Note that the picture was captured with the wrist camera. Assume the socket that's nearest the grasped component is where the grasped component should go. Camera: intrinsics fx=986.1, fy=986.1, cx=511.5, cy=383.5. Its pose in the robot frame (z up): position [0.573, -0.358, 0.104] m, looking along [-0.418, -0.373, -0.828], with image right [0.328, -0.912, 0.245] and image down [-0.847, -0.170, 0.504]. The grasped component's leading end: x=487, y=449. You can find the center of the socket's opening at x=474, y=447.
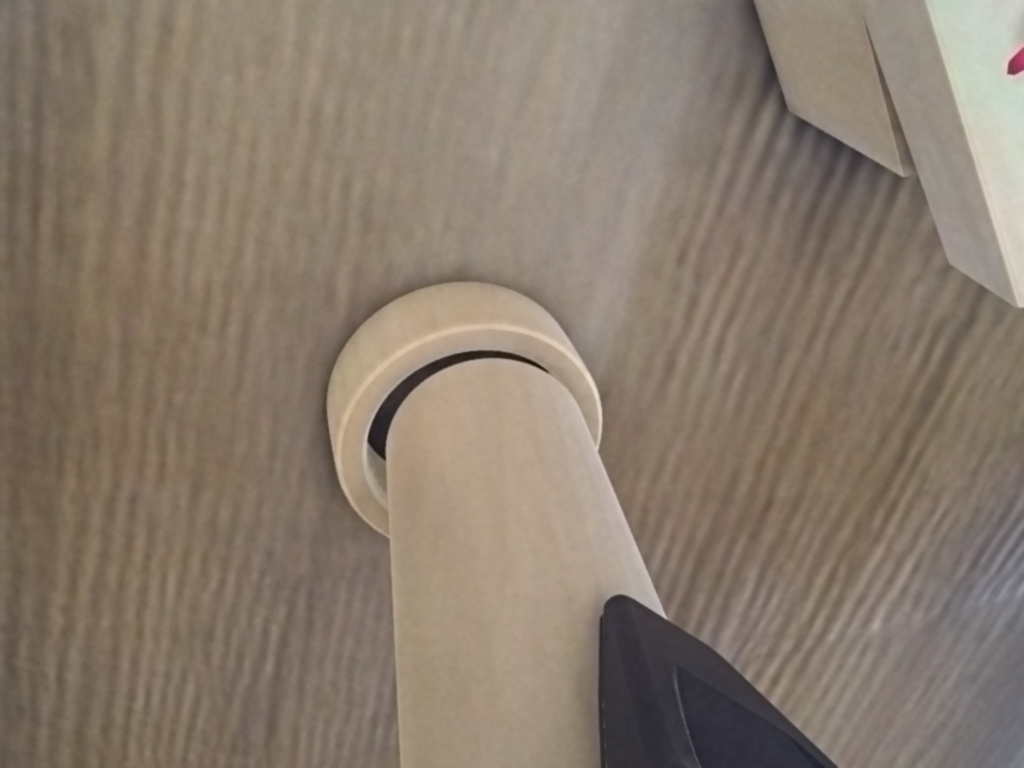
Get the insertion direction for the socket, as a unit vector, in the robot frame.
[0.00, 0.00, -1.00]
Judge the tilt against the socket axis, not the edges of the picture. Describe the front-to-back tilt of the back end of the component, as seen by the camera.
Leaning toward the camera
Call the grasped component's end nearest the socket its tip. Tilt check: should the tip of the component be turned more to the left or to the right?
left
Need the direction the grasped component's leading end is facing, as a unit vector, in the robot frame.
[-0.03, -0.13, -0.99]
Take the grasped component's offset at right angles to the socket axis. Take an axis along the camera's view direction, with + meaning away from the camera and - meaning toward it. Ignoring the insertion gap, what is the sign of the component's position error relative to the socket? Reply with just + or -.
-
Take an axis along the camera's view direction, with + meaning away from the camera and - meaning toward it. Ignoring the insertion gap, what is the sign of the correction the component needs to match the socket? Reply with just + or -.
+
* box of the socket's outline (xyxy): [365, 351, 578, 533]
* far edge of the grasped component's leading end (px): x=516, y=526
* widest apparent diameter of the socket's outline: 218 px
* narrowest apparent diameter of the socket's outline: 175 px
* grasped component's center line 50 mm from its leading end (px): x=541, y=694
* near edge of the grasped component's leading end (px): x=455, y=364
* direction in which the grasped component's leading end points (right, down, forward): [-0.14, -0.45, 0.88]
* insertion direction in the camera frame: [-0.25, -0.50, 0.83]
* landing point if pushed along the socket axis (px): x=480, y=433
